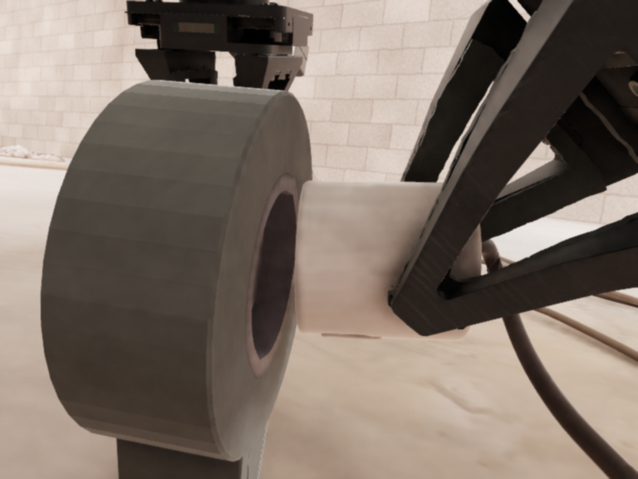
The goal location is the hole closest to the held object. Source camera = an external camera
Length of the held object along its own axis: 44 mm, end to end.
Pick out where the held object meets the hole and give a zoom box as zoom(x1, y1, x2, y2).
zoom(230, 50, 590, 410)
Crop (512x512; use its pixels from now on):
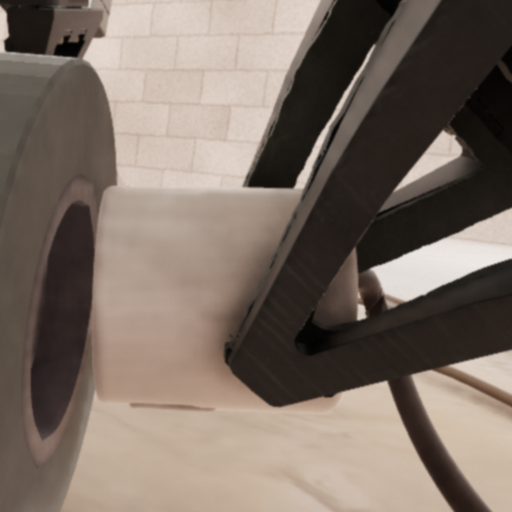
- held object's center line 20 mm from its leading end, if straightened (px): (206, 308)
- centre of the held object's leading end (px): (102, 294)
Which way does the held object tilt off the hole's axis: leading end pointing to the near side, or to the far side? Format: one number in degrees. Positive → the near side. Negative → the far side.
+5
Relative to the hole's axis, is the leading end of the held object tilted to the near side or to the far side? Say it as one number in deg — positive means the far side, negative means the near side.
-5
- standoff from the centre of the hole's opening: 4.9 mm
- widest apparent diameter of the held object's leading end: 218 px
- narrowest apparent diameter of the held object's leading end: 20 px
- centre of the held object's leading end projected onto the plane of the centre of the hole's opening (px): (78, 290)
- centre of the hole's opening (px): (66, 317)
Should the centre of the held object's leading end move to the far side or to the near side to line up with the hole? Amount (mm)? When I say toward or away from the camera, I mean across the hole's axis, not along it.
6.4 mm to the near side
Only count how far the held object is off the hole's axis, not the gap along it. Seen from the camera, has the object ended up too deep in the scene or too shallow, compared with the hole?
Too deep
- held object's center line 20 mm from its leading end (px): (207, 297)
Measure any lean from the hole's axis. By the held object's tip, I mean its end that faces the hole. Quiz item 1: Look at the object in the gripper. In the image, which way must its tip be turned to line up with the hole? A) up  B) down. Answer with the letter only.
A
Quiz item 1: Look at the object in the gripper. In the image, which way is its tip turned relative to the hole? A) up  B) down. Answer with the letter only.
B
